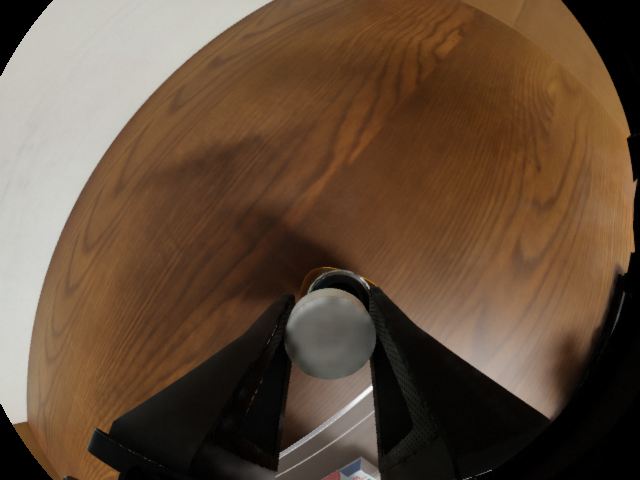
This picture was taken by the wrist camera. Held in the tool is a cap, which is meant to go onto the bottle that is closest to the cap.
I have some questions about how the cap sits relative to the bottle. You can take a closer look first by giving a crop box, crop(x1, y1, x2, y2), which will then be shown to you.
crop(250, 250, 430, 430)
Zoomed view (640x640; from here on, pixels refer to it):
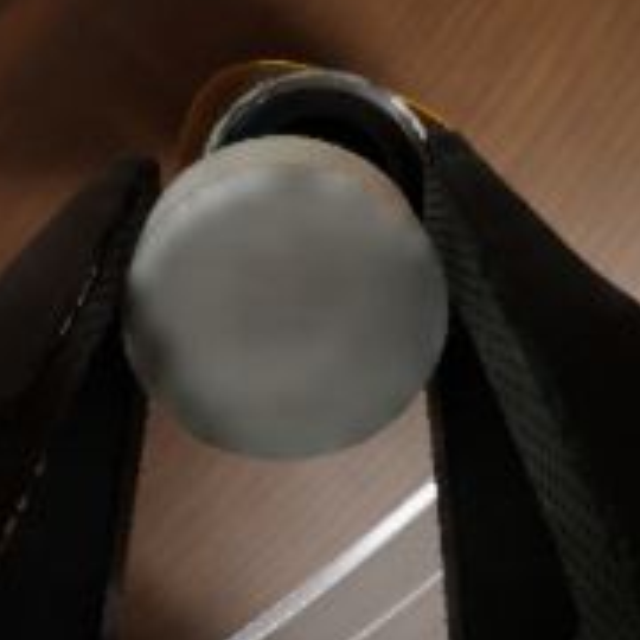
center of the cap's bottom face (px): (281, 278)
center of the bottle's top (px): (315, 197)
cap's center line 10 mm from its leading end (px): (285, 310)
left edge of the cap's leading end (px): (135, 278)
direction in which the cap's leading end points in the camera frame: [0.01, 0.04, 1.00]
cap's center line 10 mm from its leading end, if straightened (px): (274, 294)
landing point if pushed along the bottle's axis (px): (284, 271)
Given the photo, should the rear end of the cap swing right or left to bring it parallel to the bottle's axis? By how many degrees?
5.6 degrees left
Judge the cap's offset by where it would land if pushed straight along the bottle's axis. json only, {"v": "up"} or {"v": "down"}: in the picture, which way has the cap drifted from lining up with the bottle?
{"v": "down"}
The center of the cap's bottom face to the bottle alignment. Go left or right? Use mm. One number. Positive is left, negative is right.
-3.4
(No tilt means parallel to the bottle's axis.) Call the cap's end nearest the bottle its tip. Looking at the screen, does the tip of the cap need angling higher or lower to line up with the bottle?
Lower
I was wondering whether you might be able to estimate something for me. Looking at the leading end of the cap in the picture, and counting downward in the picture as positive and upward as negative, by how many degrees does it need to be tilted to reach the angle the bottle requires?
+9.1°
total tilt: 10.7 degrees
